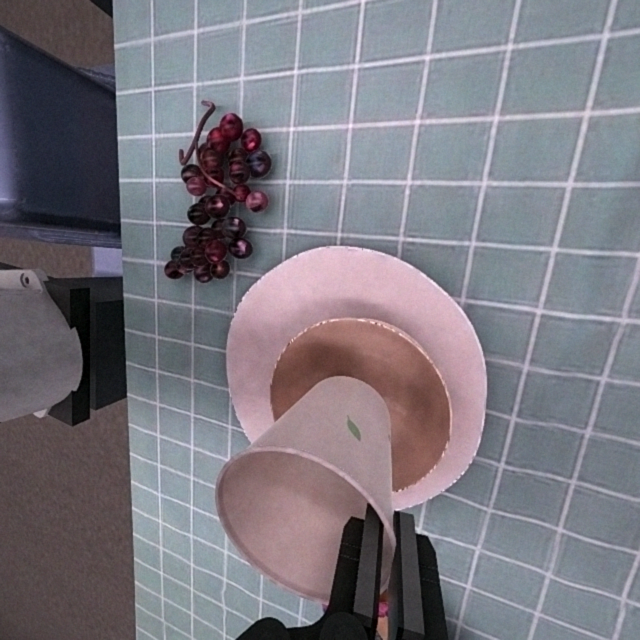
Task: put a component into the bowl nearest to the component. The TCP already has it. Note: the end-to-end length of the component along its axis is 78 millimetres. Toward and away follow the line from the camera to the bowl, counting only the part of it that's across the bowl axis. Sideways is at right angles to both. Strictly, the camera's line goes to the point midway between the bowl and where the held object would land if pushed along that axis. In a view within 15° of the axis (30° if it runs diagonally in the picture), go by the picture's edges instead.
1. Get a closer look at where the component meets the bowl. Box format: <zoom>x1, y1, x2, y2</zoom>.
<zoom>150, 260, 470, 580</zoom>
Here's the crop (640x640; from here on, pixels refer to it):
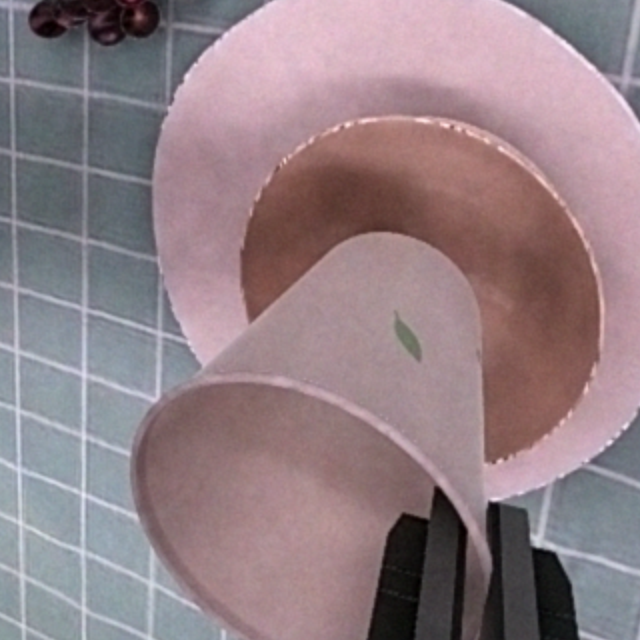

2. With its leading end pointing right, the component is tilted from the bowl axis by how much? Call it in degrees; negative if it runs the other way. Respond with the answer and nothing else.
-4

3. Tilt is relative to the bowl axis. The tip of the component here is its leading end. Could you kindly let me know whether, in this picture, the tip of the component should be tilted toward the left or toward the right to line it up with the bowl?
The tip should be tilted toward the right.

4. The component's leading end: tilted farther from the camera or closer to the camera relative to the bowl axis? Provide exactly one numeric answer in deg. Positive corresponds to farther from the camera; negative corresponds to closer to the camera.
-6

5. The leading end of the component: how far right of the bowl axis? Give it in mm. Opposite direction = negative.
-1.1

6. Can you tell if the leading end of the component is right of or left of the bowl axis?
left

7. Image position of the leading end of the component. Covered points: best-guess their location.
(394, 306)

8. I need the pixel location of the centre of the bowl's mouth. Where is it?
(403, 299)

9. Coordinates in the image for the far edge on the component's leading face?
(361, 363)

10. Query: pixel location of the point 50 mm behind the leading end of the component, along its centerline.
(341, 430)

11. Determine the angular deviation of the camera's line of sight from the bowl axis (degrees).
29 degrees

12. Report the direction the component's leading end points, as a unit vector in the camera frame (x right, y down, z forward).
[0.32, -0.29, 0.90]

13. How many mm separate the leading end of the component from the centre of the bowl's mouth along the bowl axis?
7.0 mm

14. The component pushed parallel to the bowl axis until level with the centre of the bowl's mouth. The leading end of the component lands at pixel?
(400, 296)

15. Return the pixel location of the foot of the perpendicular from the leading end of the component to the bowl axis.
(397, 309)

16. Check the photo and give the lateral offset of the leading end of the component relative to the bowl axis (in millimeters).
1.1 mm
